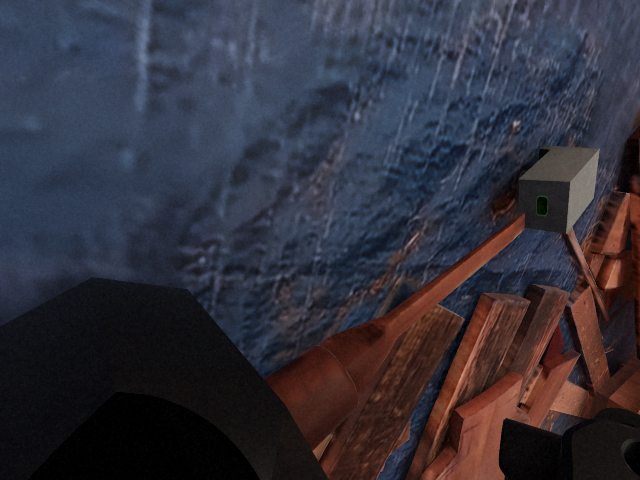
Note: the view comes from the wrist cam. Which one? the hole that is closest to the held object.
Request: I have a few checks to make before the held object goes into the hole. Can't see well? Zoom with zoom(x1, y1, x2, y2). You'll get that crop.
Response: zoom(460, 160, 560, 260)
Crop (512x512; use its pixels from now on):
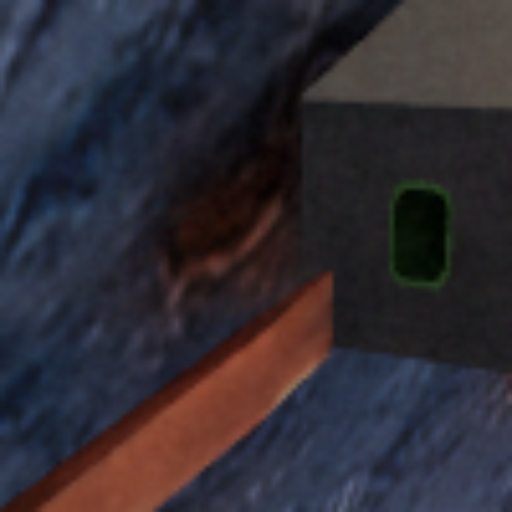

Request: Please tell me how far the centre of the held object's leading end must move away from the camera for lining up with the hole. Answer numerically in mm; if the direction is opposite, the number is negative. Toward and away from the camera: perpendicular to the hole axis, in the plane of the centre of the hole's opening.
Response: +3

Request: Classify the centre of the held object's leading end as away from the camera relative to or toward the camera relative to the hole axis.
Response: toward

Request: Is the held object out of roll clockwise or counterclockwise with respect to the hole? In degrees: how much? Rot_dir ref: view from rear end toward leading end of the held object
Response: clockwise, 1°

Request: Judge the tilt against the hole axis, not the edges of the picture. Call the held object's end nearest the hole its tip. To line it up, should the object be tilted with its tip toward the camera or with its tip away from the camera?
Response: Tilt it 5° with its tip away from the camera.

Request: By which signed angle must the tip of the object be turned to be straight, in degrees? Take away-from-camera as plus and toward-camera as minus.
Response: +5°

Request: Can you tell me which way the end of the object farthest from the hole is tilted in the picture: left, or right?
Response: Left

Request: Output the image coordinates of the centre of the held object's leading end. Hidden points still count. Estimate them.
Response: [327, 313]

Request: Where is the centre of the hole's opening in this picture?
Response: [420, 235]

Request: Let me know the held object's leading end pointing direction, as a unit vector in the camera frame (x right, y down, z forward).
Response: [0.81, -0.46, 0.36]

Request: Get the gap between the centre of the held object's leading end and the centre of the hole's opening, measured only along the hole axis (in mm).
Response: 26 mm

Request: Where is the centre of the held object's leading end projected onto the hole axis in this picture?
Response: [323, 341]

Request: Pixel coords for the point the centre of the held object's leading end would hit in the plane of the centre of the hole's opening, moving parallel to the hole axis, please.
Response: [424, 208]
